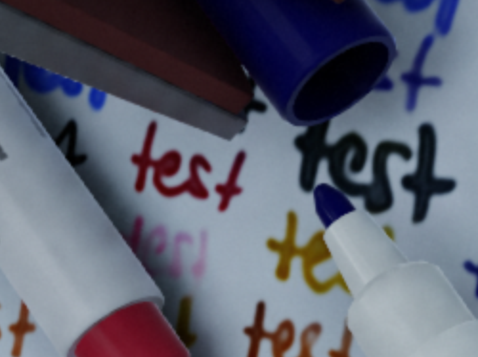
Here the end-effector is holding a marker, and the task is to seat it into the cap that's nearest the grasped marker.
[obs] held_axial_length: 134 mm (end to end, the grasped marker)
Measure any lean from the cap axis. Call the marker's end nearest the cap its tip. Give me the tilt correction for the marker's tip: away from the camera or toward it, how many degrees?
Toward the camera, 6°
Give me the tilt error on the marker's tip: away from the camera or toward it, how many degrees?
Away from the camera, 6°
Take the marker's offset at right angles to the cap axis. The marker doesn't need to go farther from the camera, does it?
No, it doesn't.
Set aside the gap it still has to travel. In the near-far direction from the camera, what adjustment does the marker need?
Move it nearer the camera.
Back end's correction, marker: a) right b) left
a
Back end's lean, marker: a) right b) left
b
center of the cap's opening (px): (341, 82)
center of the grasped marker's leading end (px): (317, 184)
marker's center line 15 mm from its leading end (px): (381, 279)
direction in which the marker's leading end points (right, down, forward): [-0.54, -0.78, 0.30]
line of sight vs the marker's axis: 64 degrees
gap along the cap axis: 6.0 mm
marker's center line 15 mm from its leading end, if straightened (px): (388, 279)
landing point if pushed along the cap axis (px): (290, 146)
